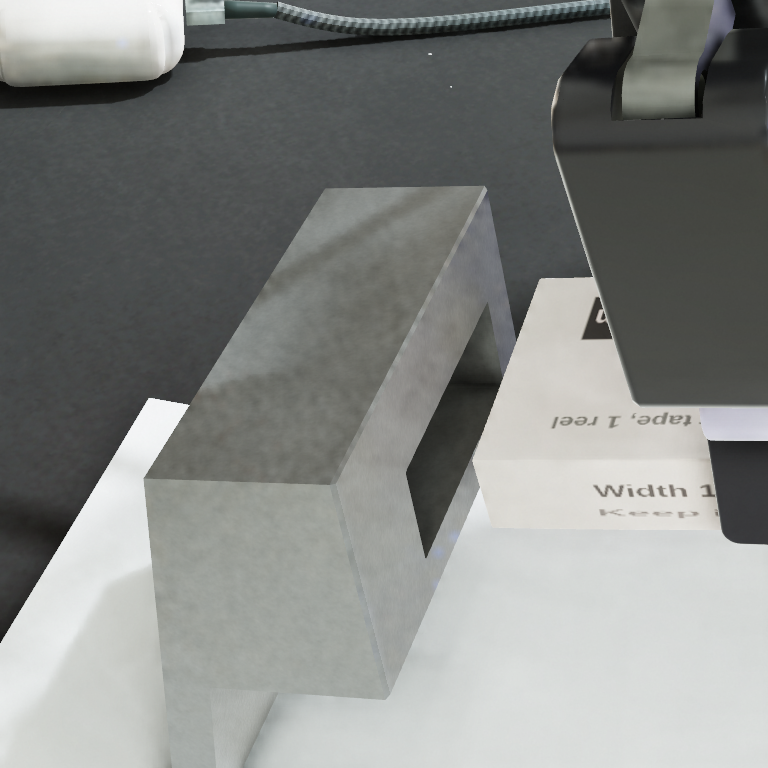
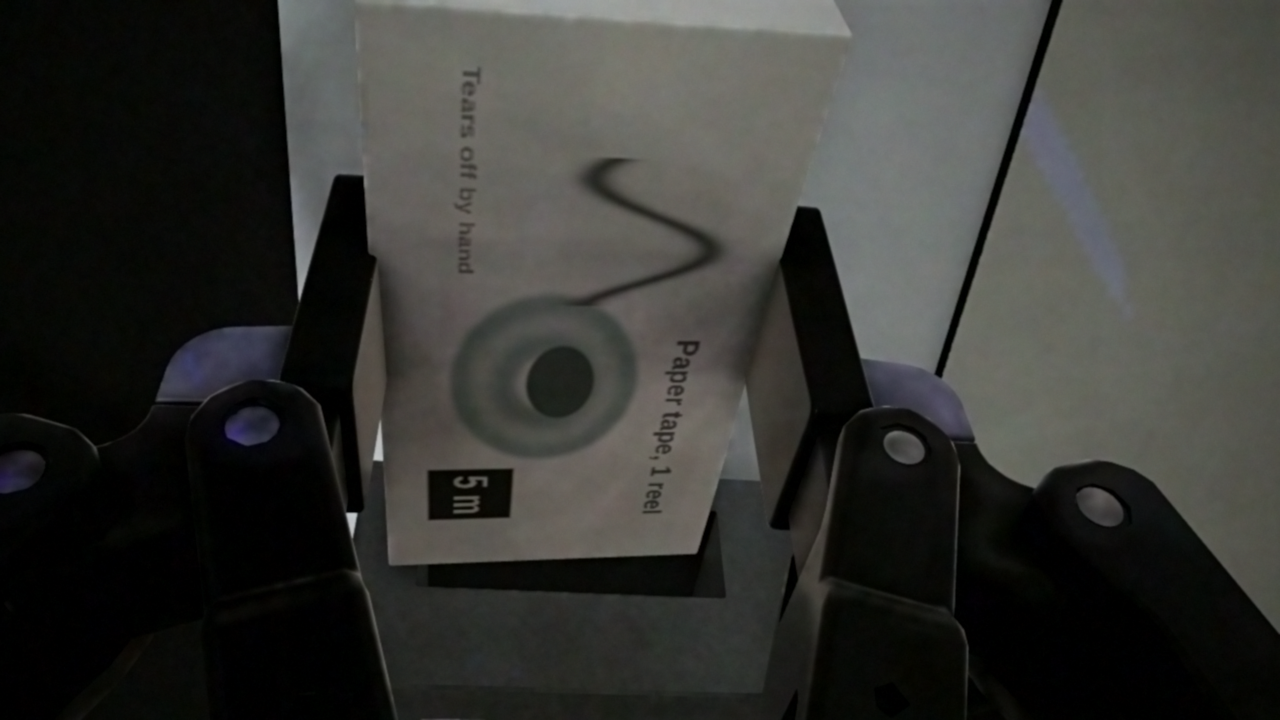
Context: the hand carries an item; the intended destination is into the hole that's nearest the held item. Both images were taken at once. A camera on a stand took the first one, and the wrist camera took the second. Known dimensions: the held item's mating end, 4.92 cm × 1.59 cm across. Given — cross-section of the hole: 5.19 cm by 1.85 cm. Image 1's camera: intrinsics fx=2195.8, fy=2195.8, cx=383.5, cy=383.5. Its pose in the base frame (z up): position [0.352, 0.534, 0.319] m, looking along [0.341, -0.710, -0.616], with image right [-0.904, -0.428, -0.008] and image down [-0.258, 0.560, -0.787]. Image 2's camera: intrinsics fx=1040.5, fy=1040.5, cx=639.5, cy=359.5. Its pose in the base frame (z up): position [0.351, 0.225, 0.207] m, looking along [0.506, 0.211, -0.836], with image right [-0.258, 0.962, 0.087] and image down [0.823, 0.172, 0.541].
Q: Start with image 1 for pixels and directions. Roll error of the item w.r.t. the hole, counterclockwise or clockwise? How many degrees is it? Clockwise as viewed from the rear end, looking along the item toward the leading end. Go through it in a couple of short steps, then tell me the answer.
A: Across its leading end, its midline runs from (506, 365) to (524, 432)
Matched to the hole, that would run from (507, 362) to (523, 435)
So it's rolled about 6° counterclockwise
Answer: counterclockwise, 6°
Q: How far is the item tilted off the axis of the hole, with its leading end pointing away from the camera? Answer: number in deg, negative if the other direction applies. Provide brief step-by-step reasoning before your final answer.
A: If it were straight, the item would be seen about 73° from end-on
It's seen about 72° from end-on
Its rear end leans 73 - 72 = 1° toward the camera, so its leading end points away from the camera
Answer: +1
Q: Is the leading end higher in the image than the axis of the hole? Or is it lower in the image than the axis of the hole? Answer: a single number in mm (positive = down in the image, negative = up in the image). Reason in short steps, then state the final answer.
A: Leading end at (515, 399), hole at (457, 425)
Gap along the axis ≈ 9.4 mm
Pushed straight in, it lands at (464, 398)
Its miss has a component of 27.4 px up in the image
Scale that way ≈ 5.65 px/mm
Offset = 27.4 / 5.65 = 4.8 mm
Answer: -4.8
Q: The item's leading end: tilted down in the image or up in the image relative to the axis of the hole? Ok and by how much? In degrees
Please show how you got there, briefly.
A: Leading end at (515, 399)
10 mm back along its center line: (570, 399)
If it were straight, that would be at (570, 400)
The difference has a component of 1.2 px up in the image
At about 5.72 px/mm, that's 1.2 / 5.72 = 0.2 mm
Its rear end leans asin(0.2 / 10) = 1° that way, so its leading end points down in the image
Answer: down, 1°
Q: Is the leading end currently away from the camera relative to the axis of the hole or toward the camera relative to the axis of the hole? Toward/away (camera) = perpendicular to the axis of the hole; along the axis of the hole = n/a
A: away
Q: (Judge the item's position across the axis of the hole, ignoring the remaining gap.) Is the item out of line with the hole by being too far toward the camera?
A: No
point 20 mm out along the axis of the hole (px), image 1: (567, 427)
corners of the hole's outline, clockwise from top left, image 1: (487, 300), (504, 383), (425, 559), (405, 472)
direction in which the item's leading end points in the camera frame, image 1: [-0.93, 0.00, 0.37]
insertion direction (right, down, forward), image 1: [-0.93, -0.02, 0.35]
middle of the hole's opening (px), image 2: (574, 546)
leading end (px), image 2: (544, 520)
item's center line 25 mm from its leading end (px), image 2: (556, 420)
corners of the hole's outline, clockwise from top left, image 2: (426, 496), (716, 510), (727, 598), (415, 586)
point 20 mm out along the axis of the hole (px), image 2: (585, 472)
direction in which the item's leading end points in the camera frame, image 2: [-0.14, 0.70, 0.70]
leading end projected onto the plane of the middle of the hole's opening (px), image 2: (540, 553)
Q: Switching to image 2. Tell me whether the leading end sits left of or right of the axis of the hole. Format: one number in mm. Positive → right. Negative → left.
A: -5.6
